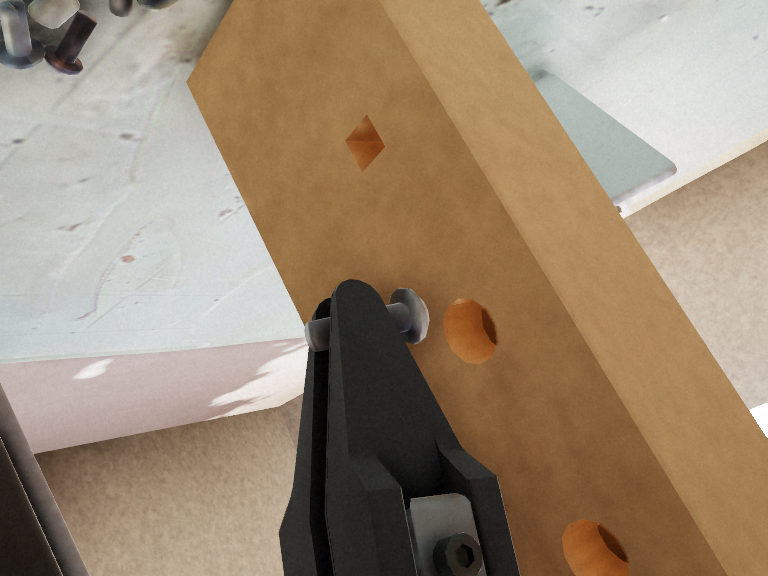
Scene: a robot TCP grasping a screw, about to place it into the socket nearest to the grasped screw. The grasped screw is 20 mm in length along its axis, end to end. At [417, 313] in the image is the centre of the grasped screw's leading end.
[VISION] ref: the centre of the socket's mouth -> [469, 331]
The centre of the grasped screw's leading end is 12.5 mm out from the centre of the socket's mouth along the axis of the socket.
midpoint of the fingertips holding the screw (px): [340, 280]
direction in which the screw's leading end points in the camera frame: [0.82, -0.16, 0.55]
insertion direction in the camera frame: [0.69, -0.12, 0.71]
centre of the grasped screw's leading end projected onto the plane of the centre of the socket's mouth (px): [463, 303]
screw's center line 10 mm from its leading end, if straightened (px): [376, 322]
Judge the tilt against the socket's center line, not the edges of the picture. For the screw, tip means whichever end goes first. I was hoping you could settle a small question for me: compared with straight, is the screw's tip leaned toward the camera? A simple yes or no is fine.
Yes
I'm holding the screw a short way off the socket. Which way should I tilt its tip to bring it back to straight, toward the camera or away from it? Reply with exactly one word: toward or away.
away
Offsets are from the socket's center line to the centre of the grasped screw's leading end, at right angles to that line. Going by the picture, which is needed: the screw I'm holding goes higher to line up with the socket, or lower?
lower
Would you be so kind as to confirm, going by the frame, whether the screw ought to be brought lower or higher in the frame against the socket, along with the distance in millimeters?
Lower, 5.0 mm
